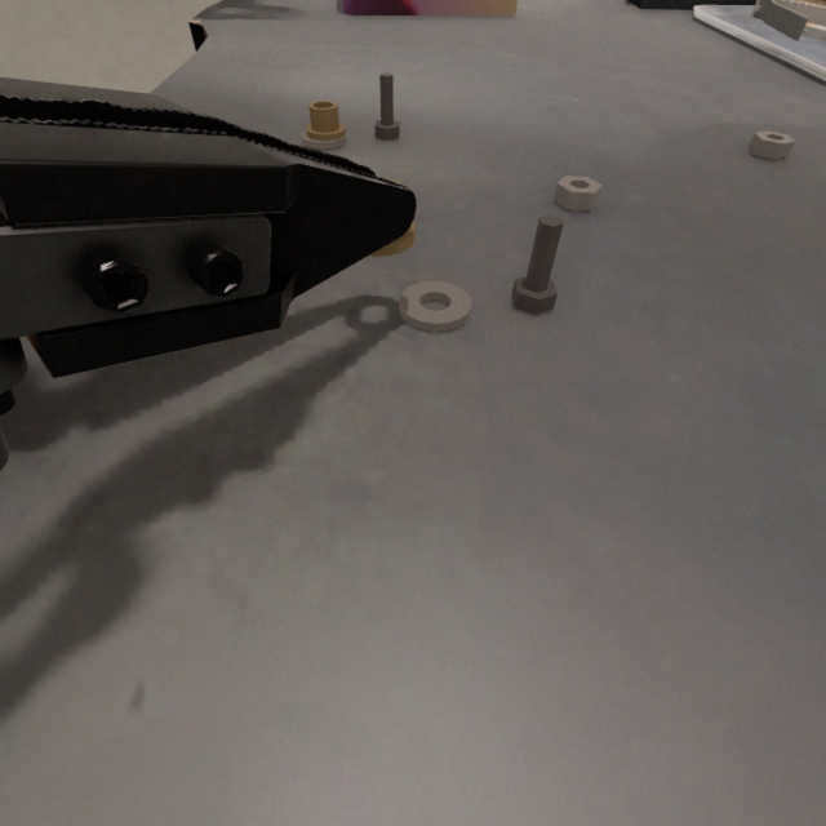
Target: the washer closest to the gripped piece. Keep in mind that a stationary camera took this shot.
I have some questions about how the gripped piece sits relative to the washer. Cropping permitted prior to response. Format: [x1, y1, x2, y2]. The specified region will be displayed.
[200, 100, 500, 400]
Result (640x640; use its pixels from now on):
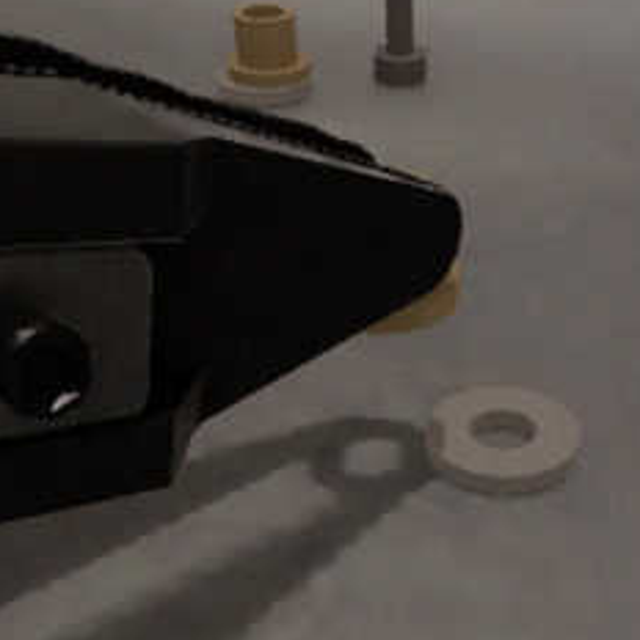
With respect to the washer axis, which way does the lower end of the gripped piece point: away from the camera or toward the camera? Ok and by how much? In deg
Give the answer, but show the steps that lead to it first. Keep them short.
Lower end at (383, 293)
10 mm back along its center line: (377, 179)
If it were straight, that would be at (379, 179)
The difference has a component of 0.1 px away from the camera
At about 5.18 px/mm, that's 0.1 / 5.18 = 0.0 mm
Its tail end leans asin(0.0 / 10) = 0° that way
So: 0 degrees
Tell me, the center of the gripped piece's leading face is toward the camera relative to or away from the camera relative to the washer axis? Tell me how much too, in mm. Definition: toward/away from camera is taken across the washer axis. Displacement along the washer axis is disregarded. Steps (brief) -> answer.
Lower end at (383, 293), washer at (502, 429)
Gap along the axis ≈ 15.9 mm
Pushed straight on, it lands at (388, 442)
Its miss has a component of 15.3 px toward the camera
Scale that way ≈ 5.81 px/mm
Offset = 15.3 / 5.81 = 2.6 mm
So: Toward, 2.6 mm
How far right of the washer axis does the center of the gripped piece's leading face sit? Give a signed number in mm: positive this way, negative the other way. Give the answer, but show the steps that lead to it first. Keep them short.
Lower end at (383, 293), washer at (502, 429)
Gap along the axis ≈ 15.9 mm
Pushed straight on, it lands at (388, 442)
Its miss has a component of 113.9 px left
Scale that way ≈ 9.91 px/mm
Offset = 113.9 / 9.91 = 11.5 mm
So: -11.5
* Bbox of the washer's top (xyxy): [425, 386, 581, 476]
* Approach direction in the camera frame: [-0.02, 0.67, 0.74]
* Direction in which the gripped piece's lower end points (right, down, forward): [0.00, 0.68, 0.74]
